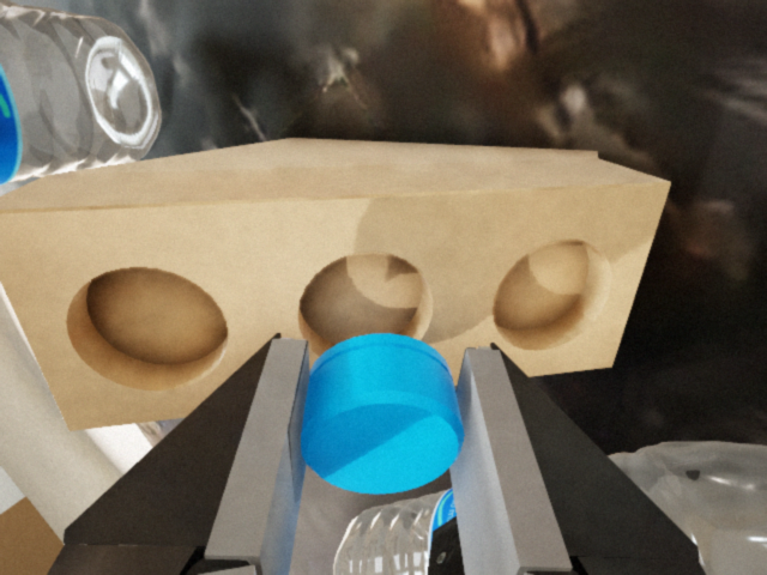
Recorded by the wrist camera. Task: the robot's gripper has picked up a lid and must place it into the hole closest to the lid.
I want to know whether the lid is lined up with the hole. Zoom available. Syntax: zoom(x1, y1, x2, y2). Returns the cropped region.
zoom(210, 250, 510, 550)
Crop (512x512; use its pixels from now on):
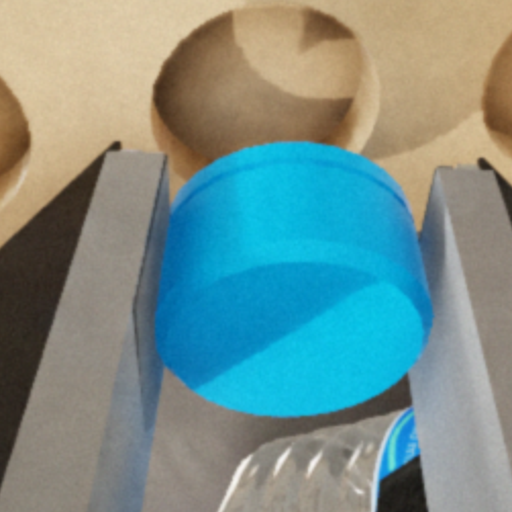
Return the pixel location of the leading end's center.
[289, 232]
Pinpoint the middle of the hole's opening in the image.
[268, 110]
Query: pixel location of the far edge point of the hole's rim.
[291, 198]
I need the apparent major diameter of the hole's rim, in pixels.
233
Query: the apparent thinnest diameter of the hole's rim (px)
196
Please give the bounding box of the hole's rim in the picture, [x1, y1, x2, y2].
[150, 3, 380, 203]
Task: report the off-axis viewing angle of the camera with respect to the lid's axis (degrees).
48
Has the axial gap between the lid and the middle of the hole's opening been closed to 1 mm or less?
No
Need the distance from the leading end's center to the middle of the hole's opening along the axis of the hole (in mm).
14
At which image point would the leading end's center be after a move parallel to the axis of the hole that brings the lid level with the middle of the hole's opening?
[272, 165]
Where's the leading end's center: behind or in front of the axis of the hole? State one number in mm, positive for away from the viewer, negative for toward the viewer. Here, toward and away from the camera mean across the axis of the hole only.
9
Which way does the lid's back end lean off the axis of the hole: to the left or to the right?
Left
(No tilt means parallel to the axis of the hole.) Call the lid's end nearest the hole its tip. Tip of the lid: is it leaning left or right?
Right.
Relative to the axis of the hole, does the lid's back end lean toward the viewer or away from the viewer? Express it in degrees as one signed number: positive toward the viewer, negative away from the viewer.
-6
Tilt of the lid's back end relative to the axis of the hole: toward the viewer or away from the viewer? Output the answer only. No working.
Away
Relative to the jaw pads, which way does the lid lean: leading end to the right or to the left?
Left
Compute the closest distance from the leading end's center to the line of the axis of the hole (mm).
9
